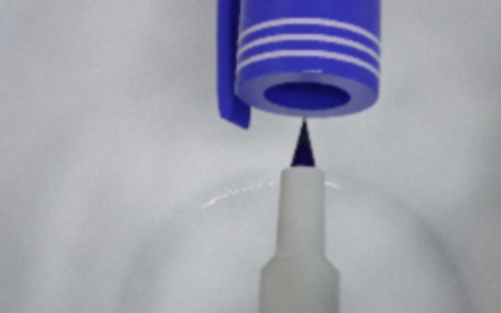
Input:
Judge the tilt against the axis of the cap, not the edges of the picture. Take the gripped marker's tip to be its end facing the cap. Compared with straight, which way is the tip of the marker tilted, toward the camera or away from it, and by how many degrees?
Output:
Away from the camera, 5°
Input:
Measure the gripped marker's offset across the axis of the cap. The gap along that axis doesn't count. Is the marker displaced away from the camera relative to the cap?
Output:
Yes
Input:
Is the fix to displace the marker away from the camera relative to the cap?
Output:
No
